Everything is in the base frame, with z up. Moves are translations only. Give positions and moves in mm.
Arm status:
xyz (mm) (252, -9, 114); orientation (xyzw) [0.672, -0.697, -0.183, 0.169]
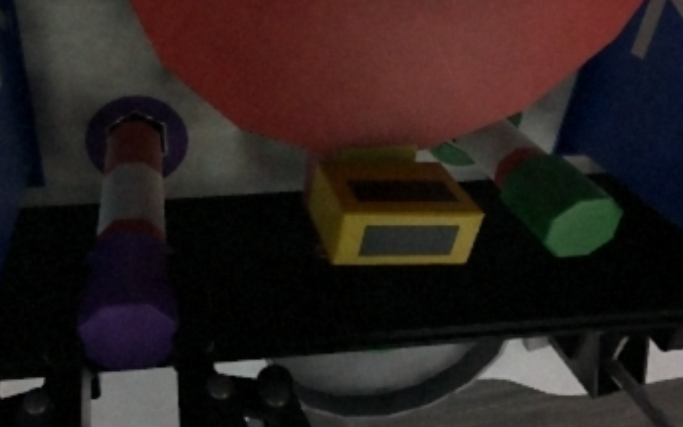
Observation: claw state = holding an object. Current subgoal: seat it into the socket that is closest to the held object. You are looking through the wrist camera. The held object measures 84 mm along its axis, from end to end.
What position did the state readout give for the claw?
(252, -9, 114)
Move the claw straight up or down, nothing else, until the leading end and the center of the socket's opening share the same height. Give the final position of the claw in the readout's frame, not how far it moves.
(252, -9, 111)
